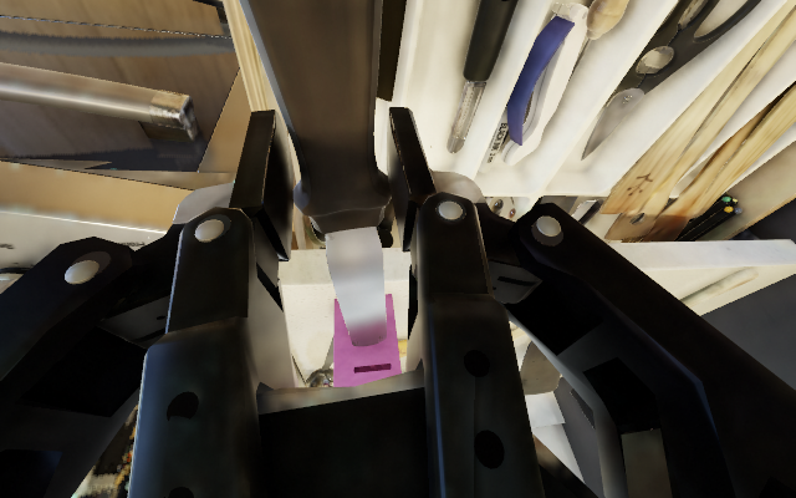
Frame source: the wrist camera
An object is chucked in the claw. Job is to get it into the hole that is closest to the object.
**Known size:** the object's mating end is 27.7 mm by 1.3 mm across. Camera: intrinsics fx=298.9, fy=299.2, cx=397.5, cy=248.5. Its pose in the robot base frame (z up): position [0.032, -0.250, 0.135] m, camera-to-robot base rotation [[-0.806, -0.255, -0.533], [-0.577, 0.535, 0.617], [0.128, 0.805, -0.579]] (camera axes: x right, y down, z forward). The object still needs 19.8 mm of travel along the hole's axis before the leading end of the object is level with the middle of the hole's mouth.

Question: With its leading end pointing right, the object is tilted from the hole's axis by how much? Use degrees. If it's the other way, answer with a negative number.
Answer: 1

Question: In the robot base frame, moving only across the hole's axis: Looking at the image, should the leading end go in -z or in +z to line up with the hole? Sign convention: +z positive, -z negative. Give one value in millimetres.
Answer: 13

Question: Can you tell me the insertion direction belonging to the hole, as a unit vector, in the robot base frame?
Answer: [-0.54, 0.84, 0.00]

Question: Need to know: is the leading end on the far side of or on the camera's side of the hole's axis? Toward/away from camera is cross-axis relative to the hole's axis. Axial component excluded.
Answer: Far side

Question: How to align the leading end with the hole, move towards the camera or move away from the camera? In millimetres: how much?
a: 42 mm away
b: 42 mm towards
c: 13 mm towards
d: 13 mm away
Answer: c

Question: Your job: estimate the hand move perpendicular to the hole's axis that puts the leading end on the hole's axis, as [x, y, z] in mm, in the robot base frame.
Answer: [-0.7, -0.5, 13.0]

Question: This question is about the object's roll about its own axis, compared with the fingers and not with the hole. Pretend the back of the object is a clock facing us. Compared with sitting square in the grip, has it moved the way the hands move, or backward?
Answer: It has moved backward, 4°.
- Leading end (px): [370, 344]
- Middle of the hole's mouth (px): [372, 368]
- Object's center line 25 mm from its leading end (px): [368, 333]
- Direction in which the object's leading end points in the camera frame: [-0.03, 0.59, 0.81]
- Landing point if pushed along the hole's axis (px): [370, 352]
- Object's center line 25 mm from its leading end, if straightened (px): [369, 333]
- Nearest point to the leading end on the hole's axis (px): [372, 361]
